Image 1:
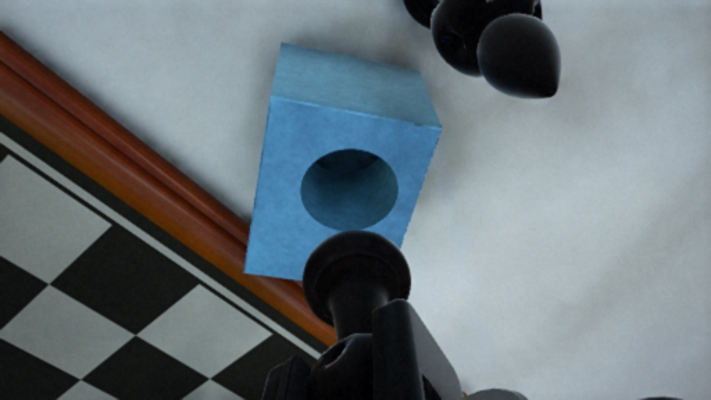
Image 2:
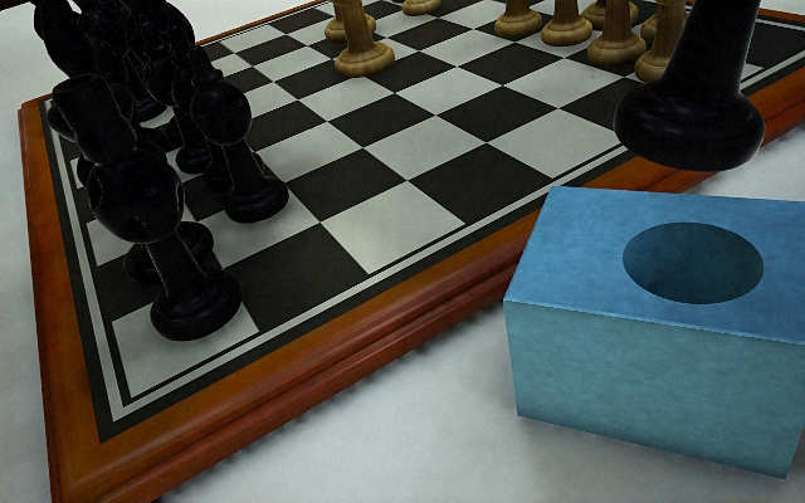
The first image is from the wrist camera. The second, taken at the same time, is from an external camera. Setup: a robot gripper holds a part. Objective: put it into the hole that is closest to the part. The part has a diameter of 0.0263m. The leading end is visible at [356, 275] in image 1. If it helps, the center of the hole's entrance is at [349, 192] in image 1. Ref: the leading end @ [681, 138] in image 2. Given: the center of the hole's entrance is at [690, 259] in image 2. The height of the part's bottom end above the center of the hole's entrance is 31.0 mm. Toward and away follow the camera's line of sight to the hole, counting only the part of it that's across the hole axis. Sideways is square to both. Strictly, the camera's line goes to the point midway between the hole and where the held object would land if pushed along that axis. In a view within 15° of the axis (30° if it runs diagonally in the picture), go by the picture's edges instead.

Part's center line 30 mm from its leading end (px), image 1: [362, 354]
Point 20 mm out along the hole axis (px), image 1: [352, 234]
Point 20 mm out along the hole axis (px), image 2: [699, 184]
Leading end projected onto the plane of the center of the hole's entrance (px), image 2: [669, 261]
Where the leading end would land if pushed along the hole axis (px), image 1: [351, 204]
